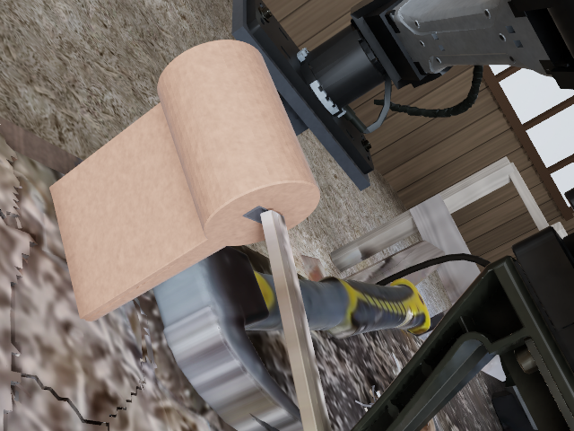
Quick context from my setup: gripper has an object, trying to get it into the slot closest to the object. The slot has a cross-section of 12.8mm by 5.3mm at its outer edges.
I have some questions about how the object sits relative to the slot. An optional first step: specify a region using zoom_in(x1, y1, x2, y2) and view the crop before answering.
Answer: zoom_in(210, 160, 370, 320)
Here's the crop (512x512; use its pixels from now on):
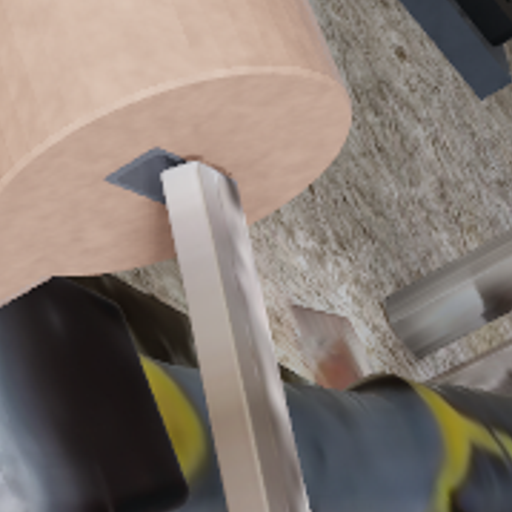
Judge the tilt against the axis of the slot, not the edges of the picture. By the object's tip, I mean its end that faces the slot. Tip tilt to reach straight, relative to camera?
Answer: 4.6° away from the camera.
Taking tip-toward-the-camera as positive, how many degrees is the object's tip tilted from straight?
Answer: 4.6 degrees
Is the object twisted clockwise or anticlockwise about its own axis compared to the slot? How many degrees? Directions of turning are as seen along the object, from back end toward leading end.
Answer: Clockwise, 6.7°
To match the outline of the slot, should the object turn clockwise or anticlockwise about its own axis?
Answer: Anticlockwise
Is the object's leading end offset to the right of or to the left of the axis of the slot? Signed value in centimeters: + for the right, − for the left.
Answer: 0.3
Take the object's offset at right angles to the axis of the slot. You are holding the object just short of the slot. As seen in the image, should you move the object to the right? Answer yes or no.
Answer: No
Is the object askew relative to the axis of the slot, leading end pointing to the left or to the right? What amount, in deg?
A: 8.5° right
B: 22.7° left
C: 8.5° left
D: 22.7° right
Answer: A
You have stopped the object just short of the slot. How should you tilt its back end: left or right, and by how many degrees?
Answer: Right, 8.5°
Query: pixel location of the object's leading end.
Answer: x=198, y=172
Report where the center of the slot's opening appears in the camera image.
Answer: x=171, y=180
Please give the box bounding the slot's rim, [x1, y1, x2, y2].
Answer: [114, 152, 225, 207]
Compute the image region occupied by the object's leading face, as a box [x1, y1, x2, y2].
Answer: [157, 151, 237, 191]
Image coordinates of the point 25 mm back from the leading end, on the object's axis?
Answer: x=251, y=423
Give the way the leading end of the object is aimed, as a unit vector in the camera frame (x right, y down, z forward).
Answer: [-0.20, -0.92, 0.33]
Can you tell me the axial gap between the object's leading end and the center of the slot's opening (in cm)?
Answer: 0.1 cm
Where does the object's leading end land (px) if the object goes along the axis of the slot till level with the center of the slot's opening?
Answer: x=196, y=167
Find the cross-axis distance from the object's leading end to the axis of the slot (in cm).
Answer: 0.3 cm
